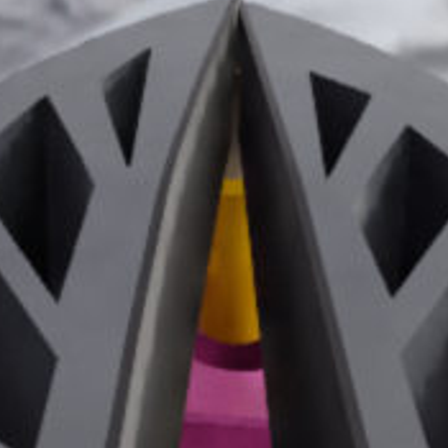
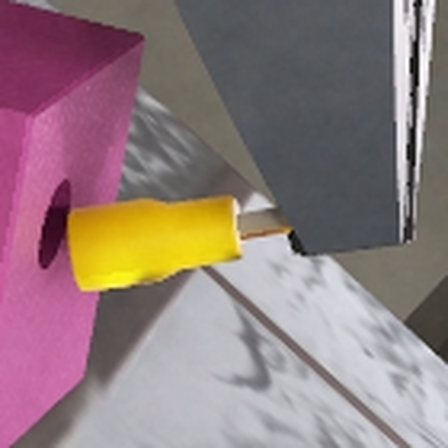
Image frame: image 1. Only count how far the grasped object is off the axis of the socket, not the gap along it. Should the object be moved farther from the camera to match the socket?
No
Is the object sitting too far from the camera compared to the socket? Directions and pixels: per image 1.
Yes
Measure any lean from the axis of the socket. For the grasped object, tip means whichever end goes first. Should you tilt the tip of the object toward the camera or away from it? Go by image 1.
toward
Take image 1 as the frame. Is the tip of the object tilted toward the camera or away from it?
away
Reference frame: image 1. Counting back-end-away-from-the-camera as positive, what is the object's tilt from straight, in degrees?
-22.1 degrees
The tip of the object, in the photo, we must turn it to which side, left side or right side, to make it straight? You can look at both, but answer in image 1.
left
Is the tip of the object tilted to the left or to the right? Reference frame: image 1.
The tip is tilted to the right.
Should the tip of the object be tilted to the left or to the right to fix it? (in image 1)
The tip should be tilted to the left.
